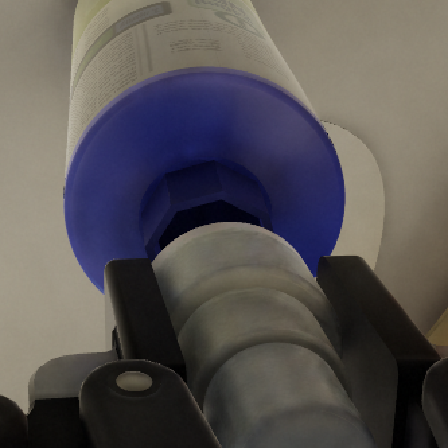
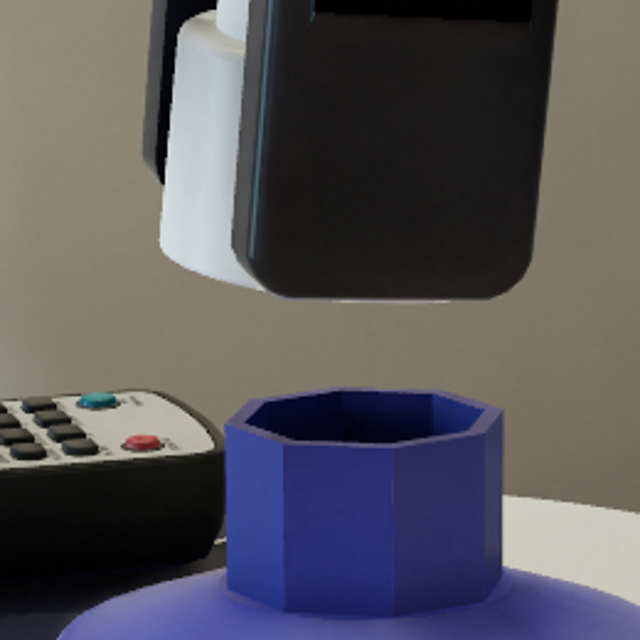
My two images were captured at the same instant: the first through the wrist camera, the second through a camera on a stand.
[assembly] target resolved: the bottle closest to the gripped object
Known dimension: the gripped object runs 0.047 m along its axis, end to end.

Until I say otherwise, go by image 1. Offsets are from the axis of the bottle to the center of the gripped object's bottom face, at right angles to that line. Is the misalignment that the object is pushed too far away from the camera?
Yes
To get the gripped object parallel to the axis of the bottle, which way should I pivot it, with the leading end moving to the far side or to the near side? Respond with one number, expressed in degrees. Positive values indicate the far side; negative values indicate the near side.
-5
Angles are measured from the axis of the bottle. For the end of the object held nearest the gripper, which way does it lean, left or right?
right
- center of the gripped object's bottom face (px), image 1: [224, 305]
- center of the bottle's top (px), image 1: [212, 254]
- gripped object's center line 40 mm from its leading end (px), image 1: [286, 438]
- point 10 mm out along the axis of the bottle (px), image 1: [219, 283]
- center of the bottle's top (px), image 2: [364, 414]
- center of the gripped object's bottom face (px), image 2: [334, 262]
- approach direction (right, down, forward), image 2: [0.03, 0.96, 0.28]
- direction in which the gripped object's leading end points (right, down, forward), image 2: [-0.08, 0.95, 0.31]
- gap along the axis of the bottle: 13 mm
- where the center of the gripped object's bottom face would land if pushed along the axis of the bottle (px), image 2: [337, 419]
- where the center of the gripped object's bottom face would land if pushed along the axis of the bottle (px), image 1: [216, 267]
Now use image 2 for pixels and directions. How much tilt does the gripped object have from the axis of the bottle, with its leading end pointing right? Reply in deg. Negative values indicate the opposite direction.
-7
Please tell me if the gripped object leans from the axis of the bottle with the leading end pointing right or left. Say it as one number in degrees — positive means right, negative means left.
-7
